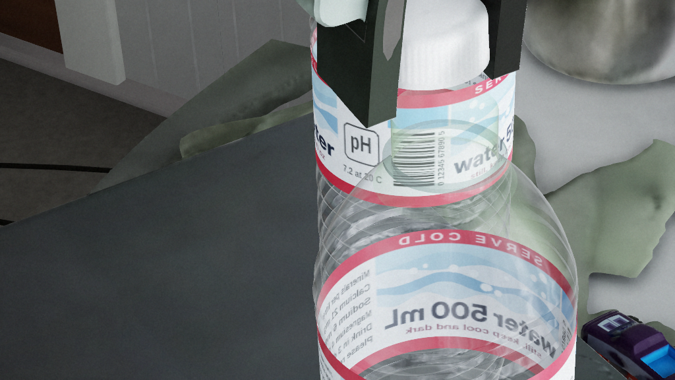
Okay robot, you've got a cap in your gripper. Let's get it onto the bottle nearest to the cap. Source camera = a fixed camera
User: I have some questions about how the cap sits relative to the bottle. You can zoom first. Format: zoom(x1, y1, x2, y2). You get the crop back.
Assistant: zoom(330, 0, 590, 260)
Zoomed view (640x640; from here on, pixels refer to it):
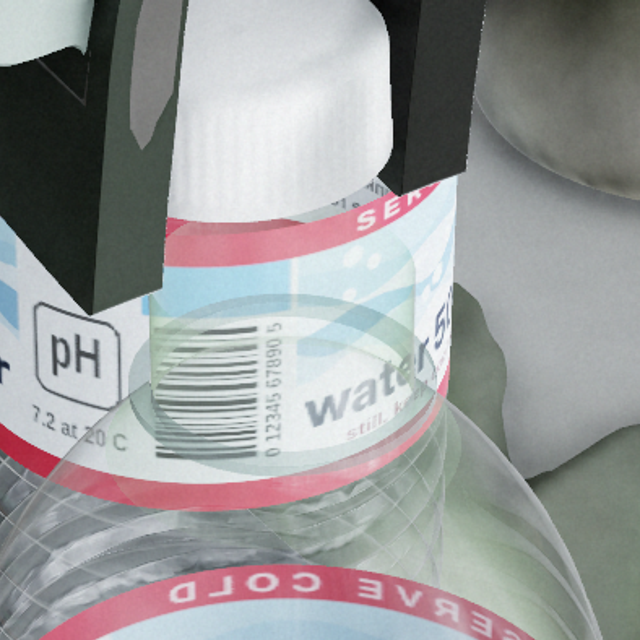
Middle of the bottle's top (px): [282, 374]
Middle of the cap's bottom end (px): [235, 141]
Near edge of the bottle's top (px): [283, 465]
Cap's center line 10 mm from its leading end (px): [232, 39]
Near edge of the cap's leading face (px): [235, 222]
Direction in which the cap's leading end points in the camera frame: [0.06, 0.82, 0.56]
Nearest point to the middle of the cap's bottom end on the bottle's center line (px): [280, 135]
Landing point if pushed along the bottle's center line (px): [239, 381]
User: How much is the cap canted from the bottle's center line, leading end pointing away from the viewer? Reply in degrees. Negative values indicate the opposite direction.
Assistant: -1
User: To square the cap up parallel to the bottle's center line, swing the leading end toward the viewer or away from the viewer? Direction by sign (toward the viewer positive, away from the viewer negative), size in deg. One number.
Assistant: -1
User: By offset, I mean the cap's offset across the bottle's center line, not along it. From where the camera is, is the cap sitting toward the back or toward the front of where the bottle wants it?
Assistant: front
